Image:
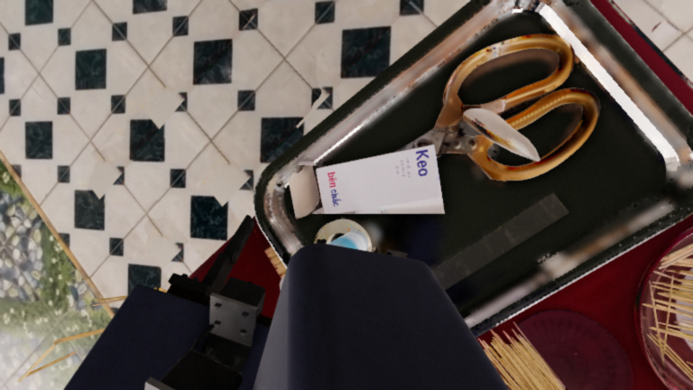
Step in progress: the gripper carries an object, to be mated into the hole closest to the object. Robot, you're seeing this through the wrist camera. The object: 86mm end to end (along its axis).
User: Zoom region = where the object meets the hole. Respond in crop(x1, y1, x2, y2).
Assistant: crop(320, 200, 420, 300)
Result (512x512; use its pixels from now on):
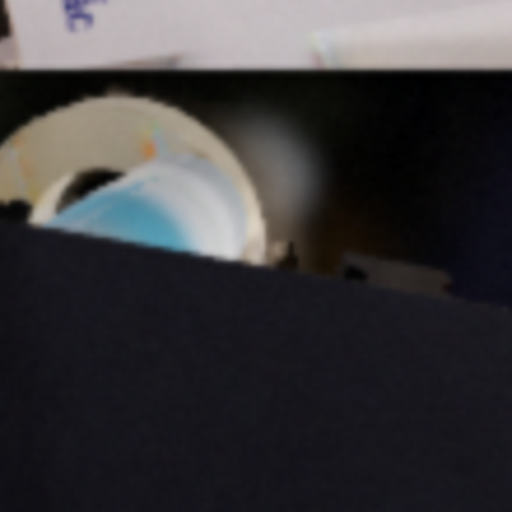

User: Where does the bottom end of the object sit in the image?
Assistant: [185, 216]

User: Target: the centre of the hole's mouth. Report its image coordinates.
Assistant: [104, 251]

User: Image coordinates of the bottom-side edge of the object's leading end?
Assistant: [190, 281]

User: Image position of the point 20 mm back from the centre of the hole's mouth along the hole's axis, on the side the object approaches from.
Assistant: [72, 275]

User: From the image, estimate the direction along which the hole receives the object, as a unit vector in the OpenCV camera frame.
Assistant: [0.23, -0.02, 0.97]

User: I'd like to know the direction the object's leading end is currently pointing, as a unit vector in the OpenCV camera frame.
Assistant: [0.46, -0.18, 0.87]

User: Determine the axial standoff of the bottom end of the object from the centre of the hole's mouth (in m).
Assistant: 0.010 m

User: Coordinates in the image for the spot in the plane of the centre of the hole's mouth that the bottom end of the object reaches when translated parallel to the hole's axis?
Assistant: [197, 207]

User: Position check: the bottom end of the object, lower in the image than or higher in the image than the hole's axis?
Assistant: higher

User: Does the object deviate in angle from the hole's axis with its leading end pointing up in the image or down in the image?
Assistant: up

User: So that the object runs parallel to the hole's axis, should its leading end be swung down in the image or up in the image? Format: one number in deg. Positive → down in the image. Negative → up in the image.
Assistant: 10

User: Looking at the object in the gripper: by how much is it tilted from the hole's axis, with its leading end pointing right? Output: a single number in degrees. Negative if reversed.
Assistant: 15

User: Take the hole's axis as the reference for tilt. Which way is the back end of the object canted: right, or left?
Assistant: It's canted left.
